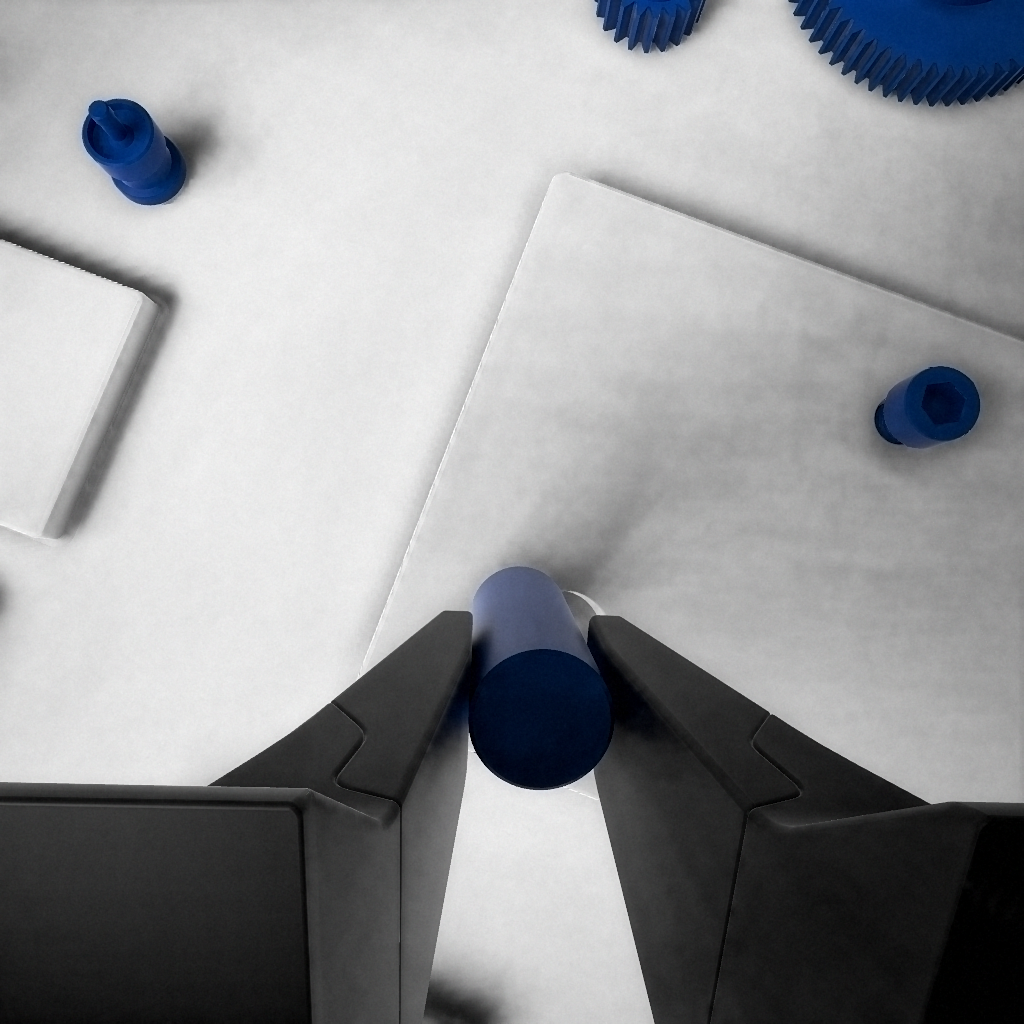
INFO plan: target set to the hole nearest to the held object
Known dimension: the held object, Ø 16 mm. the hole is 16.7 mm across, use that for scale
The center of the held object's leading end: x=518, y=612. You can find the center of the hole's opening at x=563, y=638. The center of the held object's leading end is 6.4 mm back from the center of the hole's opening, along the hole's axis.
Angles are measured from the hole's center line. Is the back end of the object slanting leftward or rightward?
It slants rightward.
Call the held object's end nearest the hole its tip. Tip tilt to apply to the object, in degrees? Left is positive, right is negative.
-2°
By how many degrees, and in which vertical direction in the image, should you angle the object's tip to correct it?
12° down
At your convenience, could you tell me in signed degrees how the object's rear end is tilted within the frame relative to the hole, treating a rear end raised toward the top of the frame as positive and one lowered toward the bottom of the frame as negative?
-12°
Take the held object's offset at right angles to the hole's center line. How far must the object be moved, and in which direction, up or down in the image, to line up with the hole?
5 mm down
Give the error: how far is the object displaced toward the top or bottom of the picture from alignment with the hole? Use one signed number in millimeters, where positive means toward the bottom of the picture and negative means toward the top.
-5 mm
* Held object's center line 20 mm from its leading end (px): x=525, y=646
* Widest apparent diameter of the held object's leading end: 95 px
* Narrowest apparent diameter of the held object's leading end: 92 px
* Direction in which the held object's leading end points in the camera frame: [-0.04, -0.12, 0.99]
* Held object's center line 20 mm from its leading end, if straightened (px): x=521, y=617
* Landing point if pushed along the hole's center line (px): x=517, y=611
